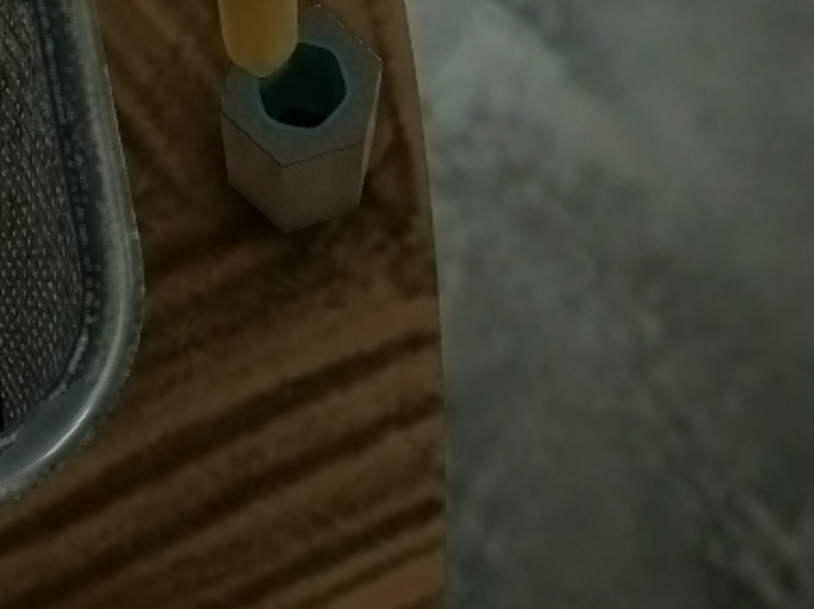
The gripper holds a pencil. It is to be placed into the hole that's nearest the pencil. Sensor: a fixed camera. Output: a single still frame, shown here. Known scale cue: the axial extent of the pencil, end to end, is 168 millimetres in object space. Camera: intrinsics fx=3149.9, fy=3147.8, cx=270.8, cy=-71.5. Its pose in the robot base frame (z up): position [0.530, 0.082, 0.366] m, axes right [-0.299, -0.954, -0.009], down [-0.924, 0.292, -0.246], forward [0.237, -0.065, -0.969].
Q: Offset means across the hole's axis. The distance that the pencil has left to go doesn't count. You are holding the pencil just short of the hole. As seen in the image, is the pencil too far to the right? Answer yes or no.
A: No
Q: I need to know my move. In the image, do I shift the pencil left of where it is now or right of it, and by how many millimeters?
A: Right of it, 3.9 mm
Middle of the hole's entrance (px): (301, 84)
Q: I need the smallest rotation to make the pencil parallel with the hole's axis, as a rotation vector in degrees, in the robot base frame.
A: [0, 0, 0]
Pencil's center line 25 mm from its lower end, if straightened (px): (260, 19)
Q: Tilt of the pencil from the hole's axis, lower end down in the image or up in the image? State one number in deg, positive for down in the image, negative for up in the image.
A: 0
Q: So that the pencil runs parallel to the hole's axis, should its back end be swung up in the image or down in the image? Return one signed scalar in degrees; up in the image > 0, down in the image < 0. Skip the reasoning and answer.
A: 0
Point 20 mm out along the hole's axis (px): (301, 44)
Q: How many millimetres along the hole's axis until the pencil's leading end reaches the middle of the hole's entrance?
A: Unclear when looking along the axis: roughly 2 to 35 mm. A side view would settle it.
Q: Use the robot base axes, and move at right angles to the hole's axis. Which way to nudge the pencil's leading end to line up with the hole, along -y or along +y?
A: -y
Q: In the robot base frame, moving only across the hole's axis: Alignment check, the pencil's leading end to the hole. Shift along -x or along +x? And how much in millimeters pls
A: -x, 1.0 mm
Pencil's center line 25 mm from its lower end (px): (258, 18)
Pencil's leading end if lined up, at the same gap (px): (301, 70)
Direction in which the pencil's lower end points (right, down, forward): [0.02, 0.25, 0.97]
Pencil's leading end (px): (263, 72)
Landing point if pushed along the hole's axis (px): (263, 86)
